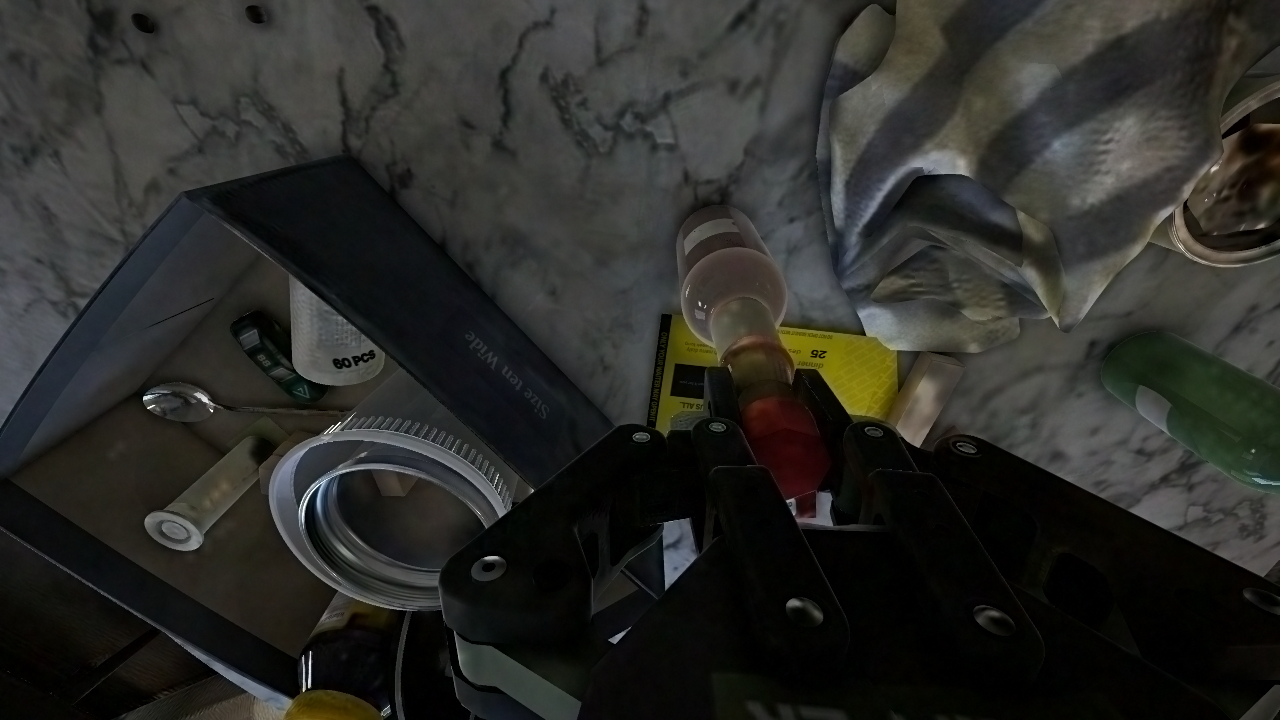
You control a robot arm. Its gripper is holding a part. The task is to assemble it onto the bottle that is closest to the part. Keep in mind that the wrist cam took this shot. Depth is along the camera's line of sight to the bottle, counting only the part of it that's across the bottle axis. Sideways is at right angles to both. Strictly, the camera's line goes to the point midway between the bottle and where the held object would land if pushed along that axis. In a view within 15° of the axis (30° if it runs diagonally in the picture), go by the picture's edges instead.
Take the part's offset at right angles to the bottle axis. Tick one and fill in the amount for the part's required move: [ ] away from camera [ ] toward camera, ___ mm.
Away from camera, 5 mm

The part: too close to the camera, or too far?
Too close

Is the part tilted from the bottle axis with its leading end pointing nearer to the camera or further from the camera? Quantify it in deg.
0°
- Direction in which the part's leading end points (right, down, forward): [0.04, -0.48, 0.88]
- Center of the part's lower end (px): (773, 432)
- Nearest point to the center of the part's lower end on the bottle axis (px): (778, 444)
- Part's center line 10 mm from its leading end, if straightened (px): (780, 455)
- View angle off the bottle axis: 35°
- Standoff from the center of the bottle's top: 21 mm
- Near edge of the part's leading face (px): (762, 398)
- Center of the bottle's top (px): (765, 403)
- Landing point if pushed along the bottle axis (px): (761, 392)
